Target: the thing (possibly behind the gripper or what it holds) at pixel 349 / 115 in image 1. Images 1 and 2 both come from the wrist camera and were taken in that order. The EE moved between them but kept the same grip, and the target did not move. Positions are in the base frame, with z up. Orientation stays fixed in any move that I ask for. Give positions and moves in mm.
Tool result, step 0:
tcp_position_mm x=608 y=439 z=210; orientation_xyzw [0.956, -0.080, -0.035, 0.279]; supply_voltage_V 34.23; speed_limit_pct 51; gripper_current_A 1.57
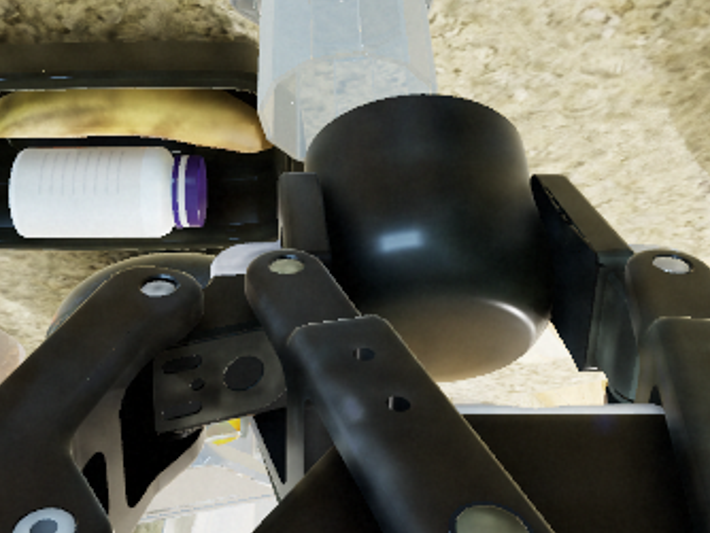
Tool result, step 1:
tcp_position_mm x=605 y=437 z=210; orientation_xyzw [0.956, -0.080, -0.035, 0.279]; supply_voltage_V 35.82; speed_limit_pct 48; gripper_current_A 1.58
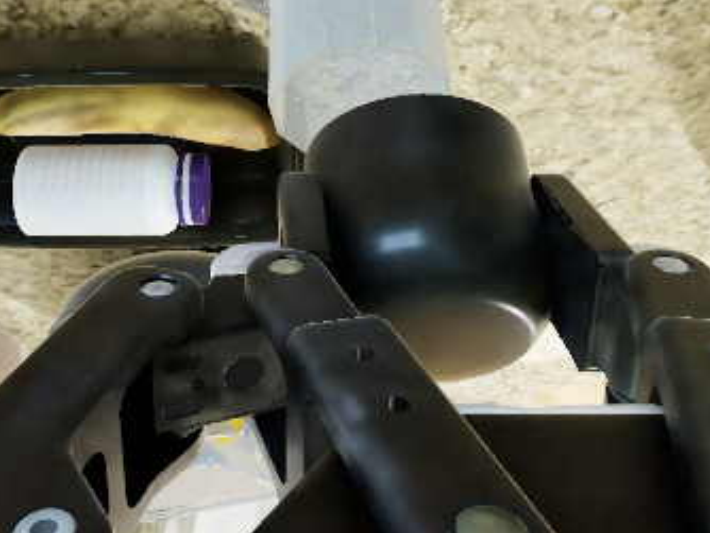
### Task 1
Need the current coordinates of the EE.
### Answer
x=605 y=437 z=210
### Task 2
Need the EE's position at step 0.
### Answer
x=608 y=439 z=210
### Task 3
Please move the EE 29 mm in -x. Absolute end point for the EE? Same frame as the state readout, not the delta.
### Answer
x=576 y=437 z=210
